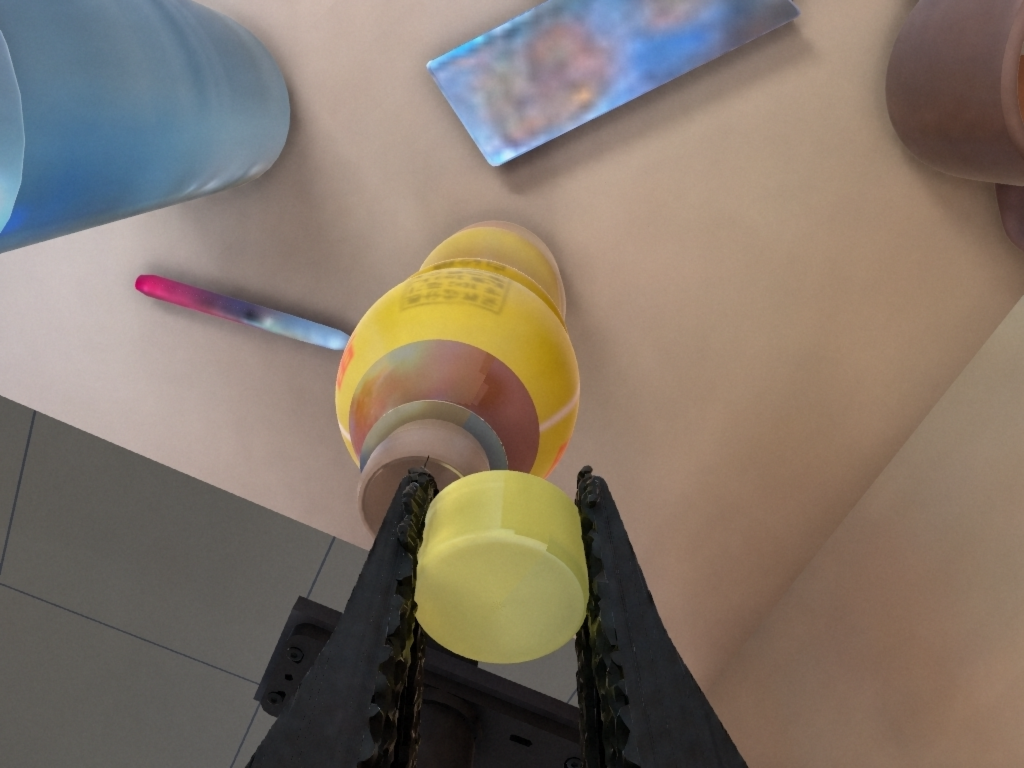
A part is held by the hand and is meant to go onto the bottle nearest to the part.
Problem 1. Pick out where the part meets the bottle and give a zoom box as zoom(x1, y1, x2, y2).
zoom(330, 258, 840, 768)
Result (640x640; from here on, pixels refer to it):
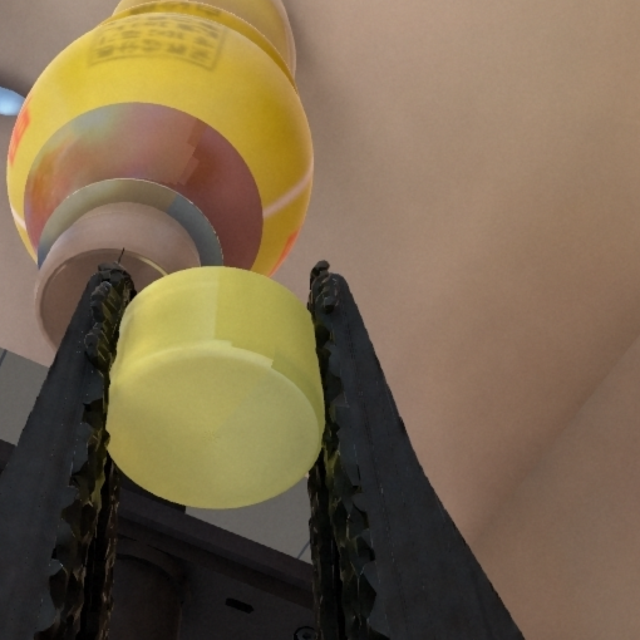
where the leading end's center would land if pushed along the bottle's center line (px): (220, 323)
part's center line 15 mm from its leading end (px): (212, 425)
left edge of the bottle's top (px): (34, 298)
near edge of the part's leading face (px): (240, 266)
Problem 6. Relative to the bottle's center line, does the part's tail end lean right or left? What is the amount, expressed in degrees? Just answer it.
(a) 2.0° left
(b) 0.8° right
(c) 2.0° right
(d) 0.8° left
c
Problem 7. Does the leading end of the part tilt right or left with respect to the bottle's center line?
left
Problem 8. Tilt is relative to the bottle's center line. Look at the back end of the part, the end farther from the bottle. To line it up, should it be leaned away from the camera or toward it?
Toward it
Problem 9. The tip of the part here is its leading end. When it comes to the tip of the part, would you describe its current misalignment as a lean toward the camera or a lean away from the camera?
Toward
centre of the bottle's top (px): (113, 315)
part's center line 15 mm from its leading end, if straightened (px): (211, 415)
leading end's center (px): (218, 349)
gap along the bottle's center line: 7 mm
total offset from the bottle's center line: 17 mm
